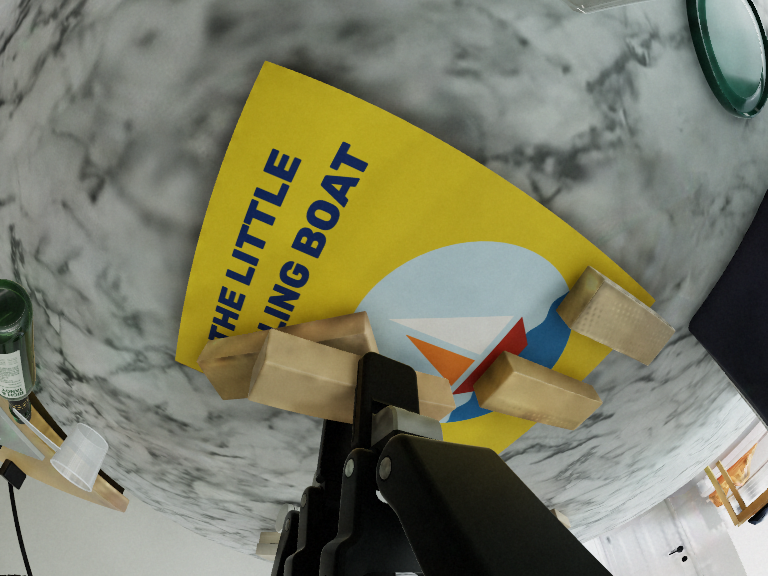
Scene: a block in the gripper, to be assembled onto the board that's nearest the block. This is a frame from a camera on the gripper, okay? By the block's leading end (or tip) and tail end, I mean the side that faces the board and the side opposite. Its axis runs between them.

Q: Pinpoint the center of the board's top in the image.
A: (415, 349)
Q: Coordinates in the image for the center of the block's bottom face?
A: (354, 376)
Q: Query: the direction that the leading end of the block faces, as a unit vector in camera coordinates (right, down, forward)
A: [-0.11, -0.63, 0.77]
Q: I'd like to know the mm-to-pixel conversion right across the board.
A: 2.3
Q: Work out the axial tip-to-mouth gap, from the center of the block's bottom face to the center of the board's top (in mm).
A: 15.6
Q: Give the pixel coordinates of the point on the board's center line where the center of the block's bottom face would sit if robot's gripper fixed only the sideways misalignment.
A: (419, 375)
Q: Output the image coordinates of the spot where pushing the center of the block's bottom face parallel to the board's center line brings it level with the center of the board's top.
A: (356, 350)
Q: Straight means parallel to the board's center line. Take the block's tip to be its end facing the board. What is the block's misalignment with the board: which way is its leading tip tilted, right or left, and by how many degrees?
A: Left, 4 degrees
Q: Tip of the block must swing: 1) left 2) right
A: 2
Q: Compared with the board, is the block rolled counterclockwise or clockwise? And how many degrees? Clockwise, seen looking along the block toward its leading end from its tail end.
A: 3° clockwise
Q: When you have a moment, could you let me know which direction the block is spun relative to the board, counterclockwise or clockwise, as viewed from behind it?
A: Clockwise
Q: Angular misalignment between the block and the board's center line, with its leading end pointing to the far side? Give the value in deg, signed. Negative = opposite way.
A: -10
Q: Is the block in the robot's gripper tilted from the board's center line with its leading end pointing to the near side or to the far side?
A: Near side
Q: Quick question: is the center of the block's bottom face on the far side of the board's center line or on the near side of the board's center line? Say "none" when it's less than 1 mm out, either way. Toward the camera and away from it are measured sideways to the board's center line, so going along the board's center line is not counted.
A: Near side
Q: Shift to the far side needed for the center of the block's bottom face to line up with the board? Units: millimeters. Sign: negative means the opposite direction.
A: 1.4
